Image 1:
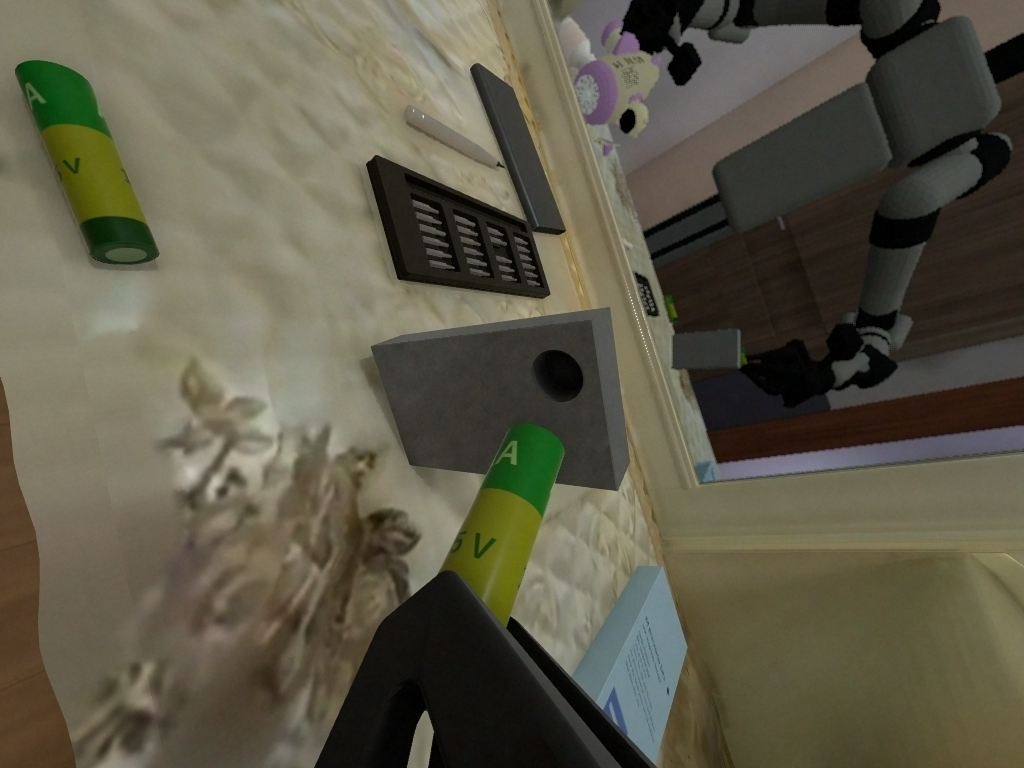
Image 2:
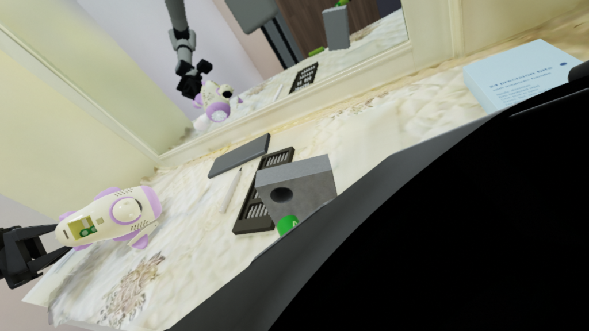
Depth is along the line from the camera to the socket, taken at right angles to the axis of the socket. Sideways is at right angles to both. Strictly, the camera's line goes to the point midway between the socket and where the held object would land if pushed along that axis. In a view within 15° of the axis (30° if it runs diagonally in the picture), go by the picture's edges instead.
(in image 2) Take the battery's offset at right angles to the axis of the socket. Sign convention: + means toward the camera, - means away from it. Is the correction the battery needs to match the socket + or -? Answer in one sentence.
The correction is -.

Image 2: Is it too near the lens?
Yes

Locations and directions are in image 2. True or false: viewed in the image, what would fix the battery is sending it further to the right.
False

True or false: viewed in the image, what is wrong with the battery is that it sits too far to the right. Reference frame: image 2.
True

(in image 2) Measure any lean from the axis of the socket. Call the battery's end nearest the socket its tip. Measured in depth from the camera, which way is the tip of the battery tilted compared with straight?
Away from the camera

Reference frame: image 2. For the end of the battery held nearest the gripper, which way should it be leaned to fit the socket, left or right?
left
